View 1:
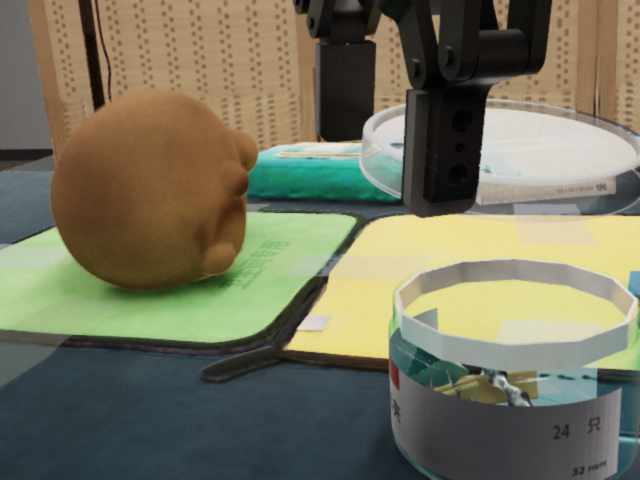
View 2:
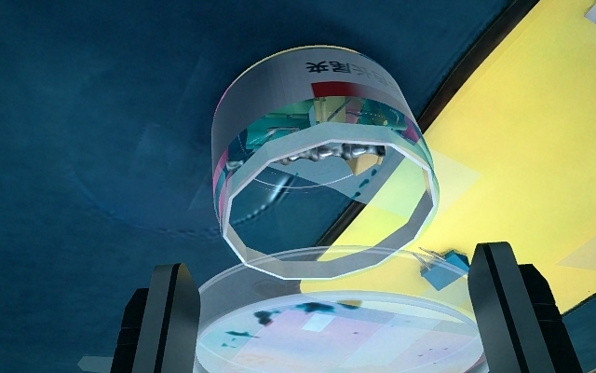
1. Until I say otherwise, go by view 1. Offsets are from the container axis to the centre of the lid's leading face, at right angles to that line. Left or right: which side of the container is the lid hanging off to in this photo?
left
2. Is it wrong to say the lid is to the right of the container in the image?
Yes
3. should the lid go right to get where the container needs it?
yes
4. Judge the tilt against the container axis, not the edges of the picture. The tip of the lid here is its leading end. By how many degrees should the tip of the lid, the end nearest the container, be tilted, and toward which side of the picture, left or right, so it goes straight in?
6° to the right
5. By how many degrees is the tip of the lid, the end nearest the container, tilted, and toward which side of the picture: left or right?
6° to the left
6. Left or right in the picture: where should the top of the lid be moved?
Left
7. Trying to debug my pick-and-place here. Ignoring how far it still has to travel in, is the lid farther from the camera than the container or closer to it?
Closer
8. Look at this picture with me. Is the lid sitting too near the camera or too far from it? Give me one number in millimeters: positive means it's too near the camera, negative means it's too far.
+13.2 mm
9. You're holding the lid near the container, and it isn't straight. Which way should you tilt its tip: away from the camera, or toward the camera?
toward
